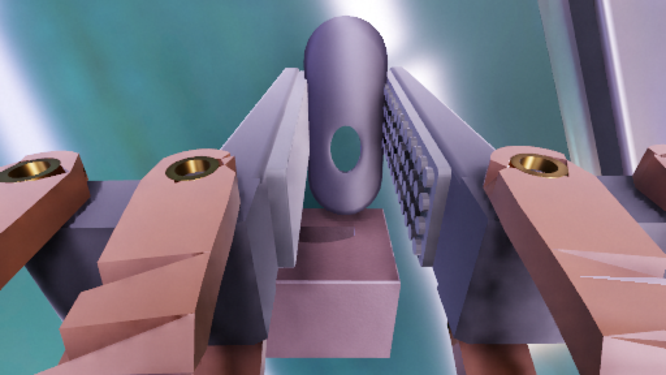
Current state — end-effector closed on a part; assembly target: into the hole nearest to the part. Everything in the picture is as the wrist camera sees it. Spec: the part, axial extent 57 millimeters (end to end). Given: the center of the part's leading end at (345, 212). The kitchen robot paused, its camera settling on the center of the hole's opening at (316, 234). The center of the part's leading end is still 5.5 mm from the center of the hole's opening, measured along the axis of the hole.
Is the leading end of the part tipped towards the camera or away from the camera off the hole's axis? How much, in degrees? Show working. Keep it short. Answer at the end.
If it were straight, the part would be seen about 56° from end-on
It's seen about 66° from end-on
Its back end leans 66 - 56 = 10° away from the camera, so its leading end points towards the camera
=> towards, 10°
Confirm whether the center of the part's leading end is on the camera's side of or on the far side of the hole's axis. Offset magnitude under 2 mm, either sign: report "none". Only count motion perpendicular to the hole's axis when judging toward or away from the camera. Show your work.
Leading end at (345, 212), hole at (316, 234)
Gap along the axis ≈ 5.5 mm
Pushed straight in, it lands at (344, 226)
Its miss has a component of 8.5 px away from the camera
Scale that way ≈ 1.88 px/mm
Offset = 8.5 / 1.88 = 4.5 mm
=> far side
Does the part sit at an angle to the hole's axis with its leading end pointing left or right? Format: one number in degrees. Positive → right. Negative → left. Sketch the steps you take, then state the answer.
Leading end at (345, 212)
50 mm back along its center line: (345, 44)
If it were straight, that would be at (350, 45)
The difference has a component of 3.9 px left
At about 3.83 px/mm, that's 3.9 / 3.83 = 1.0 mm
Its back end leans asin(1.0 / 50) = 1° that way, so its leading end points right
=> 1
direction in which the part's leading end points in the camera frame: [0.01, 0.94, 0.34]
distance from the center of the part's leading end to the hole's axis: 10.3 mm
